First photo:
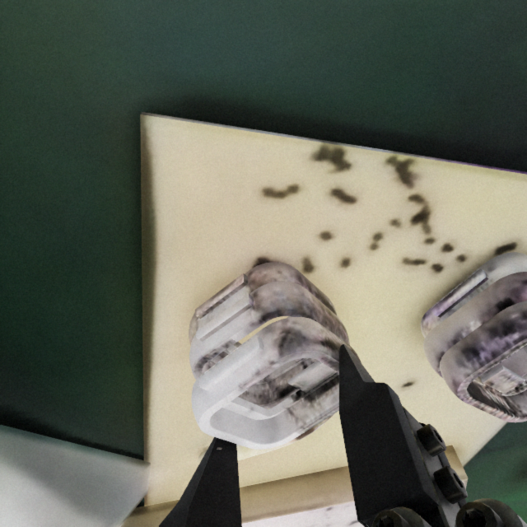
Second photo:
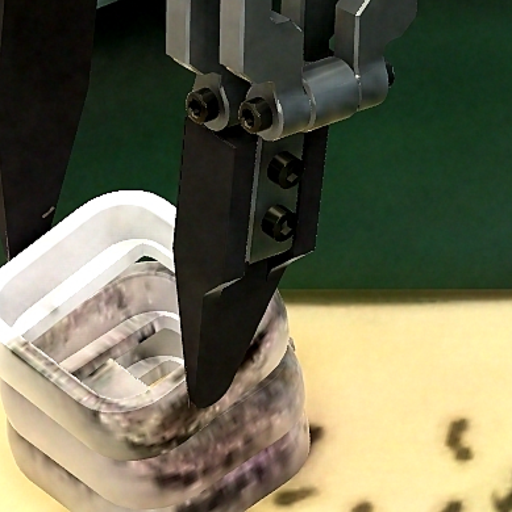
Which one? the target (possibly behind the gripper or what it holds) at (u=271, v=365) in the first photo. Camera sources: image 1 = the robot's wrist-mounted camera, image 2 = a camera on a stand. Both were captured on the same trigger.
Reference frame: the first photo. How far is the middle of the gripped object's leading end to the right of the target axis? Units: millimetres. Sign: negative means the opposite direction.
1
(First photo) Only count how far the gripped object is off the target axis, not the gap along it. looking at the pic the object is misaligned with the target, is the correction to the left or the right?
to the left
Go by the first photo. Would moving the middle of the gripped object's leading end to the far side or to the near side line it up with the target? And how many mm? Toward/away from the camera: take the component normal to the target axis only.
0 mm
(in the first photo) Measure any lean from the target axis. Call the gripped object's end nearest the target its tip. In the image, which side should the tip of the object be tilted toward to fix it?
Right
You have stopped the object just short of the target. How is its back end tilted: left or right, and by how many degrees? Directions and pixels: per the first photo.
Right, 6.9°
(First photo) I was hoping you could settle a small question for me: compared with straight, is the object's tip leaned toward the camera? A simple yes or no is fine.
Yes
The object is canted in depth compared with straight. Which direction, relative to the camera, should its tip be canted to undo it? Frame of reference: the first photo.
Away from the camera
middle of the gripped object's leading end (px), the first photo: (275, 374)
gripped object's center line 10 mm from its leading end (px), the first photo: (283, 401)
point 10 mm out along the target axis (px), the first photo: (274, 390)
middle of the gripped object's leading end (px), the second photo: (137, 342)
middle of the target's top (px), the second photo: (142, 355)
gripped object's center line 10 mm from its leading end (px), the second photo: (124, 304)
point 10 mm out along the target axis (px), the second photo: (132, 312)
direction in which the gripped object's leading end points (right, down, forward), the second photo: [0.25, 0.68, 0.69]
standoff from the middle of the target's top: 4 mm
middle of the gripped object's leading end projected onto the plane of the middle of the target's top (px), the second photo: (141, 358)
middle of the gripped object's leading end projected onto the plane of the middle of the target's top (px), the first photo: (274, 365)
